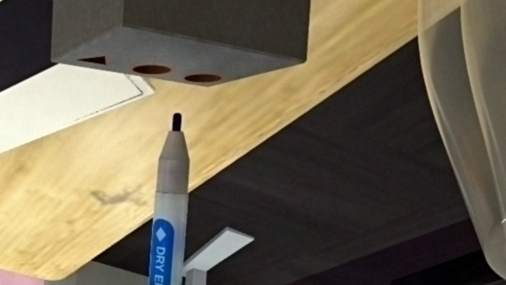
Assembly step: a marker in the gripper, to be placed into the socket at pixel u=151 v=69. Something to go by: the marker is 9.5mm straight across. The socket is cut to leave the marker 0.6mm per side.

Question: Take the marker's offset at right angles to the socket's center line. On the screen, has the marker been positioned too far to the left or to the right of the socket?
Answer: It has been positioned too far to the right.

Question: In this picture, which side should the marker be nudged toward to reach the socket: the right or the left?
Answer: It should be nudged toward the left.

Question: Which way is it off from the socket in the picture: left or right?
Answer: Right

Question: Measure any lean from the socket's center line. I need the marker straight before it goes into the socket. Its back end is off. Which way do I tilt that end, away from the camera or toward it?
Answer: Toward the camera.

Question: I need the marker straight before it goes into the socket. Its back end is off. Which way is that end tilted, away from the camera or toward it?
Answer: Away from the camera.

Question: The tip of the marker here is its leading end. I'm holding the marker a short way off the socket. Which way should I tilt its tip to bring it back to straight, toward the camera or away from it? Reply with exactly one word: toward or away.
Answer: away
